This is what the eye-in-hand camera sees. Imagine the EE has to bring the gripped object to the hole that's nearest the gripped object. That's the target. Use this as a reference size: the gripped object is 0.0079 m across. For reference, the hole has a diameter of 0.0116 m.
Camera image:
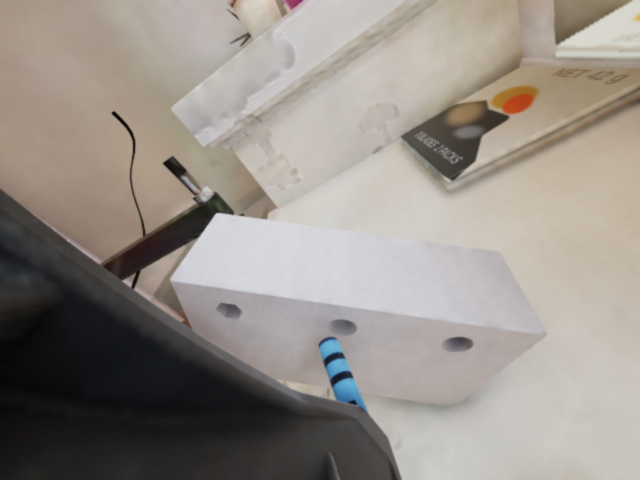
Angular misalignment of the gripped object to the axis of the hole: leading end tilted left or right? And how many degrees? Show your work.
Leading end at [327, 342]
20 mm back along its center line: [347, 396]
If it were straight, that would be at [321, 401]
The difference has a component of 25.7 px right
At about 3.16 px/mm, that's 25.7 / 3.16 = 8.1 mm
Its rear end leans asin(8.1 / 20) = 24° that way, so its leading end points left
Final answer: 24° left

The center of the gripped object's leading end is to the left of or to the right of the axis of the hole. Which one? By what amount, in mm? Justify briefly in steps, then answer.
Leading end at [327, 342], hole at [342, 327]
Gap along the axis ≈ 6.2 mm
Pushed straight in, it lands at [328, 327]
Its miss has a component of 13.3 px left
Scale that way ≈ 2.56 px/mm
Offset = 13.3 / 2.56 = 5.2 mm
Final answer: 5.2 mm left

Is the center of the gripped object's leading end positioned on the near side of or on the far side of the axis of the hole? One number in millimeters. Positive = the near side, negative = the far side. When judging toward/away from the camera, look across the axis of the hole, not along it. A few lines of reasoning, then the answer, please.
Leading end at [327, 342], hole at [342, 327]
Gap along the axis ≈ 6.2 mm
Pushed straight in, it lands at [328, 327]
Its miss has a component of 1.2 px to the far side
Scale that way ≈ 1.37 px/mm
Offset = 1.2 / 1.37 = 0.9 mm
Final answer: -0.9
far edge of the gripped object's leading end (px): [327, 348]
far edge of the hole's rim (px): [341, 335]
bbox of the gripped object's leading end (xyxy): [318, 336, 336, 348]
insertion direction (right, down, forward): [0.11, -0.65, 0.75]
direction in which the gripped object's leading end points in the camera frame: [-0.30, -0.55, 0.78]
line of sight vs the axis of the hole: 59°
